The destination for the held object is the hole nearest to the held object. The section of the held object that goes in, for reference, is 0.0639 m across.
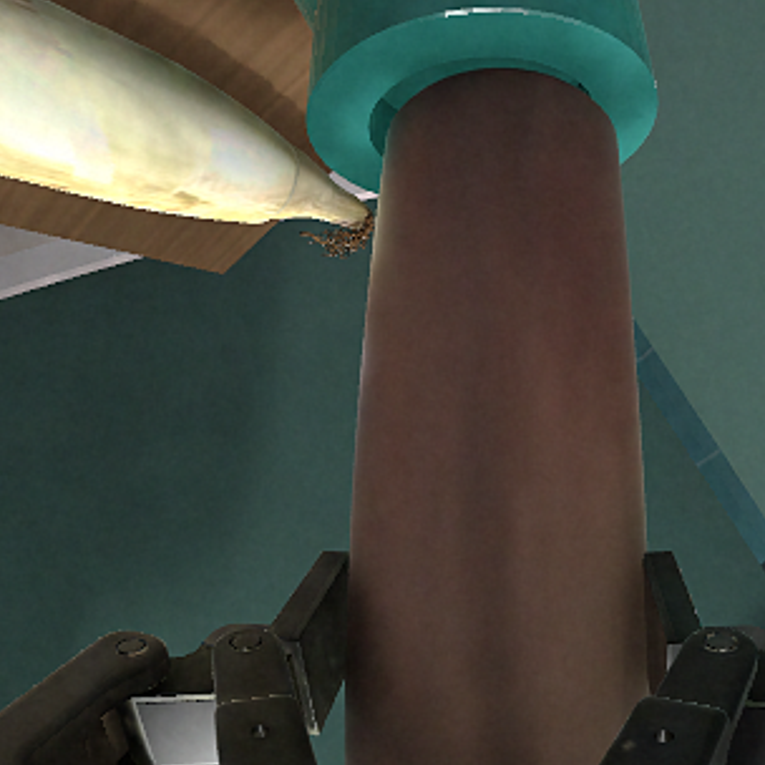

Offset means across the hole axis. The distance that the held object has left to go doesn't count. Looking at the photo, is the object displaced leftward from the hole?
No
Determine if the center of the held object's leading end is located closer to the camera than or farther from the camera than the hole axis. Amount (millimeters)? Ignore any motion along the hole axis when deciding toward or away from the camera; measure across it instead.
closer, 1 mm
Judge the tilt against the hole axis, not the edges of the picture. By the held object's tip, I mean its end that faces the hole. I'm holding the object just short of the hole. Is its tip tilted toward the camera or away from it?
Away from the camera.
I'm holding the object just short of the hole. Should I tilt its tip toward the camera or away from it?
Toward the camera.
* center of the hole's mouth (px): [483, 128]
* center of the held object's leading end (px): [501, 142]
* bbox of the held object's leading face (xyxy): [391, 65, 613, 205]
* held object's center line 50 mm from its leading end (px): [499, 303]
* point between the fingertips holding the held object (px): [499, 586]
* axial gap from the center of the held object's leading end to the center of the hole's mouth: 6 mm
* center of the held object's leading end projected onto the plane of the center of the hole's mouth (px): [500, 125]
